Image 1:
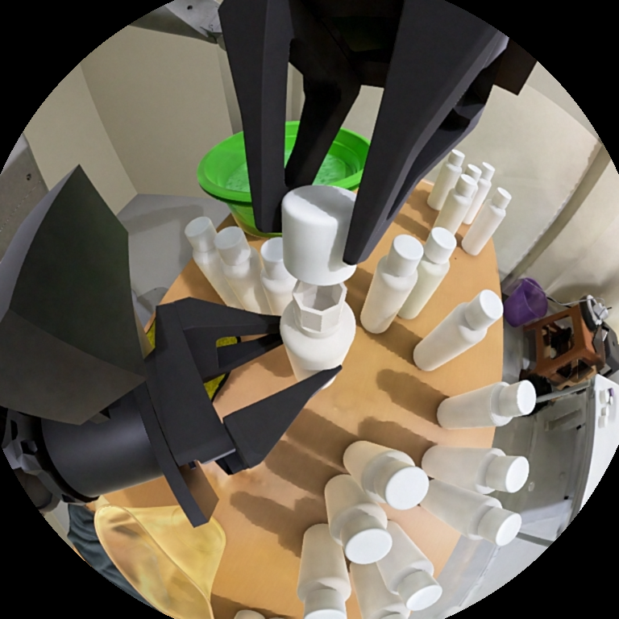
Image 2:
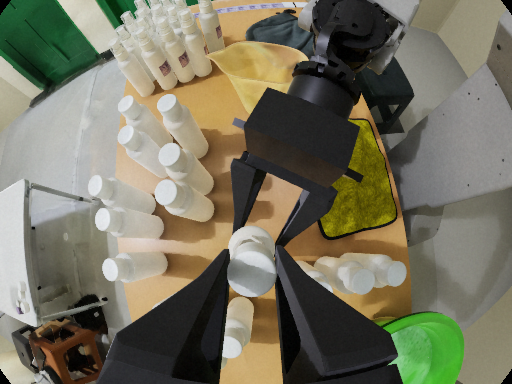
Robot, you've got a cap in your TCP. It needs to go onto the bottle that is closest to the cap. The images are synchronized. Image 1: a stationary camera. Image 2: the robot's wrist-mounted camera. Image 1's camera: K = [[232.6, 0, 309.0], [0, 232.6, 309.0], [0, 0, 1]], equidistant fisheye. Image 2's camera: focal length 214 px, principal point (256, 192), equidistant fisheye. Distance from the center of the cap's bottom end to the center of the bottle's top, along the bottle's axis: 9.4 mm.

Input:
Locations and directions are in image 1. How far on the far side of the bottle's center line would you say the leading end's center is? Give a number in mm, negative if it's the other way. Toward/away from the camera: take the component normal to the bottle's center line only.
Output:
6.5

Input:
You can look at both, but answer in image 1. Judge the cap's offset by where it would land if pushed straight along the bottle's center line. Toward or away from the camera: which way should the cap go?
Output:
Toward the camera

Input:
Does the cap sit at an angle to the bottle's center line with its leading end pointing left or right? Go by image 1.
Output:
left

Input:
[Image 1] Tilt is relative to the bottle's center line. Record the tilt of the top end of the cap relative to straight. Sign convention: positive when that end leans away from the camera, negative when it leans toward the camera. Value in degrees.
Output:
10°

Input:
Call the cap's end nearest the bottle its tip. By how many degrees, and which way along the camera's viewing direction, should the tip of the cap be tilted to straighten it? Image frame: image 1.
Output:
10° away from the camera

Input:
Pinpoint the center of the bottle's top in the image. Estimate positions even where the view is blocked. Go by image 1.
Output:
(319, 290)

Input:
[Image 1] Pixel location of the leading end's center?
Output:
(319, 259)

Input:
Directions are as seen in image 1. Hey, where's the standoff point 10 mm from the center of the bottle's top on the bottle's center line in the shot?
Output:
(319, 273)

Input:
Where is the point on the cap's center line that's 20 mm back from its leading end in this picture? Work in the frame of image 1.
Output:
(324, 208)

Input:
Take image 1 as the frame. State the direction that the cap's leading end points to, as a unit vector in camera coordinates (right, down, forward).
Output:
[-0.04, 0.61, 0.79]

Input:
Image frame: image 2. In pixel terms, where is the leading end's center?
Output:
(252, 262)

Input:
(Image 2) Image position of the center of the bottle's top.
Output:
(248, 251)

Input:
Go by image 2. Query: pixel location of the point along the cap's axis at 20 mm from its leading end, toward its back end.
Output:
(251, 273)

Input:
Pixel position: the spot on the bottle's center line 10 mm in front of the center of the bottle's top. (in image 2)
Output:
(247, 252)

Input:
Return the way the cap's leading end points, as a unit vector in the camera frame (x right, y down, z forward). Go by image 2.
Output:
[0.00, 0.03, 1.00]

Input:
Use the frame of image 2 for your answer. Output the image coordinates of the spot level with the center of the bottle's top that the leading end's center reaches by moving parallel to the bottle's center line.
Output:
(253, 260)

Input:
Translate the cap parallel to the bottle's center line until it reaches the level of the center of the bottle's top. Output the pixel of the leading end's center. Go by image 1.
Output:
(319, 275)
